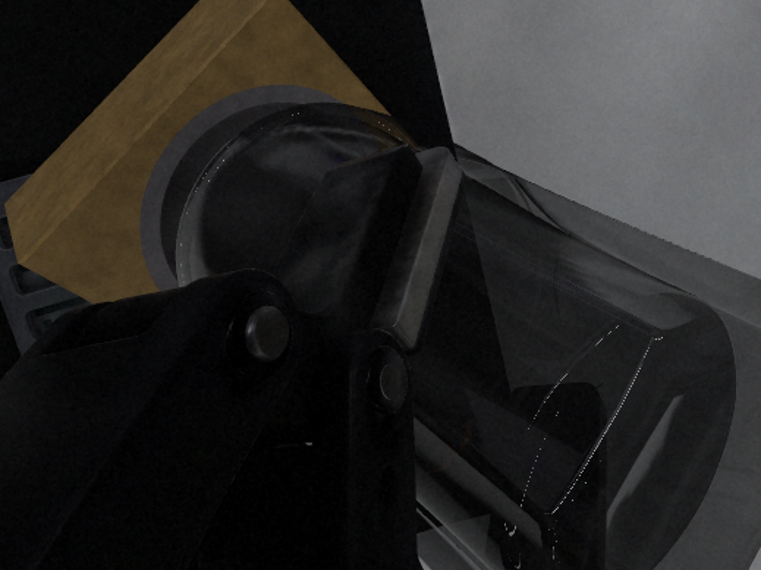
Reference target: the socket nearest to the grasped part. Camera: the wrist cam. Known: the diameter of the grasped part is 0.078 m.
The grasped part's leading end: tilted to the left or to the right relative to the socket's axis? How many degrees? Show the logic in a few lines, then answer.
Leading end at [318, 238]
50 mm back along its center line: [413, 303]
If it were straight, that would be at [419, 313]
The difference has a component of 6.4 px to the left
At about 3.95 px/mm, that's 6.4 / 3.95 = 1.6 mm
Its tail end leans asin(1.6 / 50) = 2° that way, so its leading end points to the right
Answer: right, 2°

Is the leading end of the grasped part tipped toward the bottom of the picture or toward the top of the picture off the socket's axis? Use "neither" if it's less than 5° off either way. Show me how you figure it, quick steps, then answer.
Leading end at [318, 238]
50 mm back along its center line: [413, 303]
If it were straight, that would be at [419, 313]
The difference has a component of 11.8 px toward the top of the picture
At about 3.97 px/mm, that's 11.8 / 3.97 = 3.0 mm
Its tail end leans asin(3.0 / 50) = 3° that way, so its leading end points toward the bottom of the picture
Answer: neither

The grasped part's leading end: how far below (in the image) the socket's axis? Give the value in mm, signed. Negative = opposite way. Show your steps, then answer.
Leading end at [318, 238], socket at [278, 213]
Gap along the axis ≈ 49.1 mm
Pushed straight in, it lands at [254, 191]
Its miss has a component of 27.3 px toward the top of the picture
Scale that way ≈ 2.68 px/mm
Offset = 27.3 / 2.68 = 10.2 mm
Answer: -10.2

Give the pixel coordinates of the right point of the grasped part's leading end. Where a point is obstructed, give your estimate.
[432, 210]

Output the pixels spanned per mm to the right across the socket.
2.7

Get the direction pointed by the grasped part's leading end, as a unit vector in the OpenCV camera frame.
[-0.56, -0.21, 0.80]
